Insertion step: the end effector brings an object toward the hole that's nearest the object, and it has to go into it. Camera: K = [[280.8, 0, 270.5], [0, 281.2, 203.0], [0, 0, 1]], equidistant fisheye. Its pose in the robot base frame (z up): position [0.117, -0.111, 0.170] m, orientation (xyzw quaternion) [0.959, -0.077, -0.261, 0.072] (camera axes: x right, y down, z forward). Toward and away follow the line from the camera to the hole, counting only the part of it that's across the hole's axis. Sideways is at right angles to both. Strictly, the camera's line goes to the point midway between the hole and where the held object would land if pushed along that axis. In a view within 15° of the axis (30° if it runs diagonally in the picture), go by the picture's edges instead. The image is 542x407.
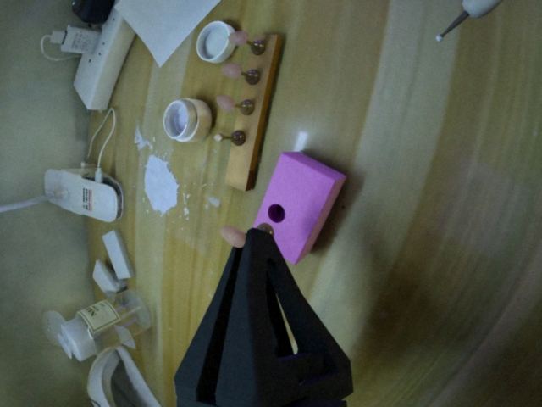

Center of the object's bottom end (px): [265, 233]
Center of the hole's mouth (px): [276, 213]
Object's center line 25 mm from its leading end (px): [232, 236]
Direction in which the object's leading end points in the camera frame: [0.59, 0.03, 0.81]
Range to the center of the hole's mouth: 17.1 cm
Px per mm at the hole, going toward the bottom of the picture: 1.6
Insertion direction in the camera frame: [0.49, -0.18, 0.85]
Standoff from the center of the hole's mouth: 26 mm
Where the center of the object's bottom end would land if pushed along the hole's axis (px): [288, 221]
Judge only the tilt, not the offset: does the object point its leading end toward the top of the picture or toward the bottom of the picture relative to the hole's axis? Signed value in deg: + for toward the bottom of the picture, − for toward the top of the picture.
13
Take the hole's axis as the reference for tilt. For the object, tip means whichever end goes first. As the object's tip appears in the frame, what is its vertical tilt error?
Tip tilted down
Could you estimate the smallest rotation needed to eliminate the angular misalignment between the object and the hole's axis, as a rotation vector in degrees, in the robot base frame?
[12, 5, 0]
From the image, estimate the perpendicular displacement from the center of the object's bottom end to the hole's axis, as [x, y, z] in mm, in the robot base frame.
[-6.9, 5.8, 0.0]
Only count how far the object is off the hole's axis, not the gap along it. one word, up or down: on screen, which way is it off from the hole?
down
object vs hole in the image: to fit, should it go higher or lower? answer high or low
high
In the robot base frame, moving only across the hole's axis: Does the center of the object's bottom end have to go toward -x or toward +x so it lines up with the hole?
-x
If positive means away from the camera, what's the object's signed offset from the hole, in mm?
-5 mm
